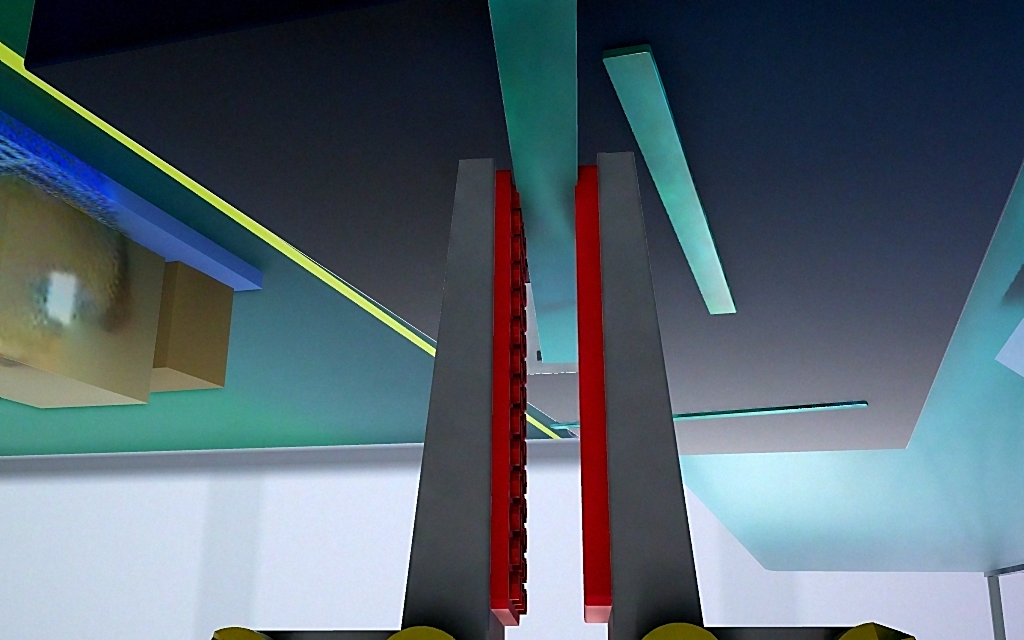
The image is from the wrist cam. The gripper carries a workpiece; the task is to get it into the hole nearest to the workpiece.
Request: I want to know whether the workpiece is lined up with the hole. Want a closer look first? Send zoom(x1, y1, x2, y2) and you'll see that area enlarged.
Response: zoom(510, 270, 670, 430)
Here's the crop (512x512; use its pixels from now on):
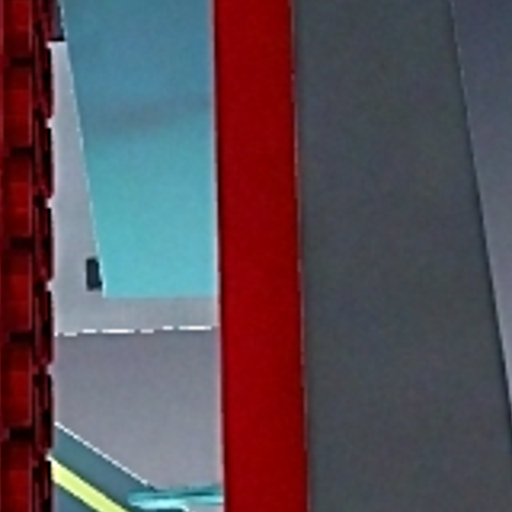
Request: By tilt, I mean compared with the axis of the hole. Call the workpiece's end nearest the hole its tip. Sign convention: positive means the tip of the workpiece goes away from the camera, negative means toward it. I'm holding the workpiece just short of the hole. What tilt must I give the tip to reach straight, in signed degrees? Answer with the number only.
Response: -19
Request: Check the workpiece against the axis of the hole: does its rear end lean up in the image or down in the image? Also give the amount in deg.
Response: Up, 14°
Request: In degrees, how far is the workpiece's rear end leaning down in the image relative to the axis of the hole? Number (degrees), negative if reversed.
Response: -14
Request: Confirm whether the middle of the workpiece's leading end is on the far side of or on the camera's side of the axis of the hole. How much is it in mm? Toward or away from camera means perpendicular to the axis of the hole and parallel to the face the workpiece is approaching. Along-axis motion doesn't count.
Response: Camera's side, 4.4 mm
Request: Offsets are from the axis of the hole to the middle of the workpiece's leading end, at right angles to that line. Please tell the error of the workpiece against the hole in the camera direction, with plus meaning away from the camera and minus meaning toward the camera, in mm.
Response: -4.4 mm
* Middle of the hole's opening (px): (144, 271)
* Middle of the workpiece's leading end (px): (161, 286)
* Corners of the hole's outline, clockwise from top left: (85, 257), (201, 252), (203, 286), (87, 291)
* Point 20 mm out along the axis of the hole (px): (68, 296)
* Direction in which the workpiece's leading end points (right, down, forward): [0.07, 0.28, 0.96]
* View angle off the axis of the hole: 16°
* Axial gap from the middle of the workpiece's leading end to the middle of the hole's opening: 12.7 mm
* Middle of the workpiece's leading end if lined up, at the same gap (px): (97, 286)
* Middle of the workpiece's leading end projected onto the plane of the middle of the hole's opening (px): (204, 271)
